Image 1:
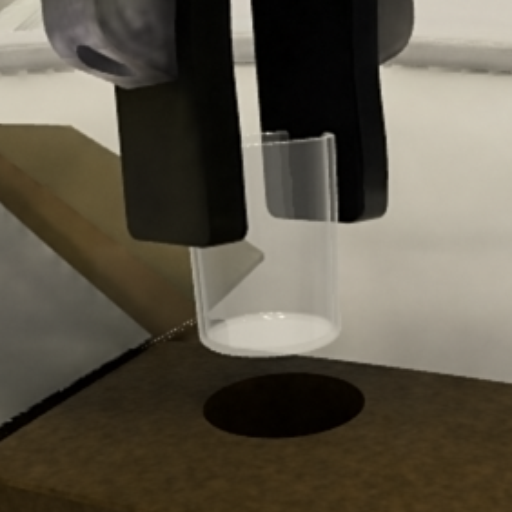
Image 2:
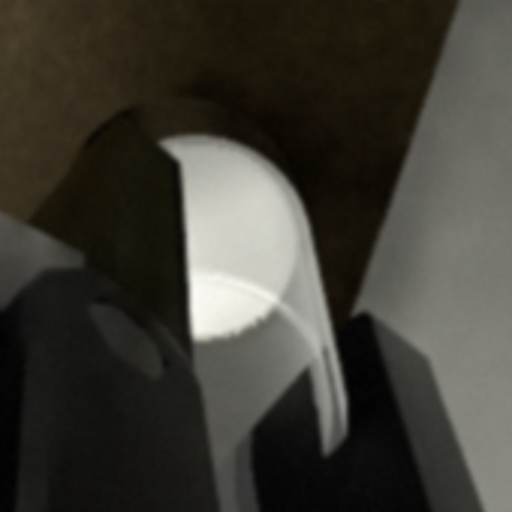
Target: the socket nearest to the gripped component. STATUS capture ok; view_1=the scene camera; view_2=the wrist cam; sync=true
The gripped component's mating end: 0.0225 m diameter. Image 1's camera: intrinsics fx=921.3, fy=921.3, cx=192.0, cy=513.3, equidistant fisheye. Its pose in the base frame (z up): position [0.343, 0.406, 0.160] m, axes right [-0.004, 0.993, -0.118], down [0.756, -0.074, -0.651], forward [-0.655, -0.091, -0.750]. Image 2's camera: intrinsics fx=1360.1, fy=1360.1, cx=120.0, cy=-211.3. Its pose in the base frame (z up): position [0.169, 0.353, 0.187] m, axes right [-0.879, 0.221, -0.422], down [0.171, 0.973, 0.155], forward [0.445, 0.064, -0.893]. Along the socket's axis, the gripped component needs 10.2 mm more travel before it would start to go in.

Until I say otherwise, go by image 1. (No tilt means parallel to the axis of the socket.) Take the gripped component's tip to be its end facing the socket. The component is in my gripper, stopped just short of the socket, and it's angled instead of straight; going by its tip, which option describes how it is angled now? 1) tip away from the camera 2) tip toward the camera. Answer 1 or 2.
2

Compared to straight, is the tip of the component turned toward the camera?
Yes

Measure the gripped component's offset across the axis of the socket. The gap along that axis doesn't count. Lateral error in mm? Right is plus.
-1 mm

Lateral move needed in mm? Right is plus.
1 mm

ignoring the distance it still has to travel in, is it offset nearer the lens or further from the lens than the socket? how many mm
further from the lens, 3 mm
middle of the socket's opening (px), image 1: (283, 402)
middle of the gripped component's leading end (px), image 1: (270, 337)
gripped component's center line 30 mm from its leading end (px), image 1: (257, 145)
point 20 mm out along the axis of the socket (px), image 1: (274, 281)
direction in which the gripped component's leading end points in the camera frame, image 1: [0.09, 0.89, 0.45]
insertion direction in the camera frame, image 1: [0.11, 0.86, 0.50]
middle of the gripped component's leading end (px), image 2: (197, 240)
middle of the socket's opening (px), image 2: (181, 215)
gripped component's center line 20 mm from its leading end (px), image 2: (196, 341)
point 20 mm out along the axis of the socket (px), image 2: (166, 302)
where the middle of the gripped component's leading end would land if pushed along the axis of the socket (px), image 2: (203, 199)
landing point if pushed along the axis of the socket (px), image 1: (275, 397)

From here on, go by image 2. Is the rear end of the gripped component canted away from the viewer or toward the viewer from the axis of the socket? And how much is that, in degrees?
0.0°

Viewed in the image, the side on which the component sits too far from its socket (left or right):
Right
